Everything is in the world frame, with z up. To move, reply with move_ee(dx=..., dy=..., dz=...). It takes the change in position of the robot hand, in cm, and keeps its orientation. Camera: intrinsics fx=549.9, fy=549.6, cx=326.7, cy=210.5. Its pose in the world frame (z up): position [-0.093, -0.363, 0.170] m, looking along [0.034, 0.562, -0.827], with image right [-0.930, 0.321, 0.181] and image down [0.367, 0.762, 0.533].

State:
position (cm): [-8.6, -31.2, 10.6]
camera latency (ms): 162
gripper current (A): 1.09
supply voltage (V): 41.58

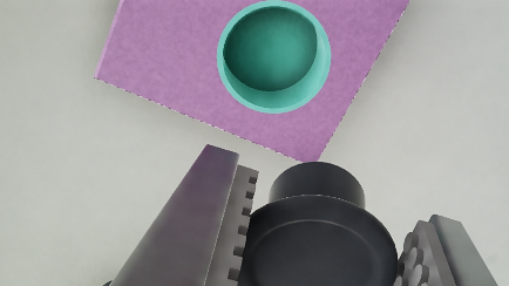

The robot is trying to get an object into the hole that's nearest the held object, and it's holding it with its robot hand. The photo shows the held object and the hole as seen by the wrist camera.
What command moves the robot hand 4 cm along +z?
move_ee(dx=0.0, dy=0.0, dz=4.0)
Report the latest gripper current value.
1.09 A
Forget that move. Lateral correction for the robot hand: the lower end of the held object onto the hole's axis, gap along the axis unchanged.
move_ee(dx=-0.2, dy=-1.5, dz=0.0)
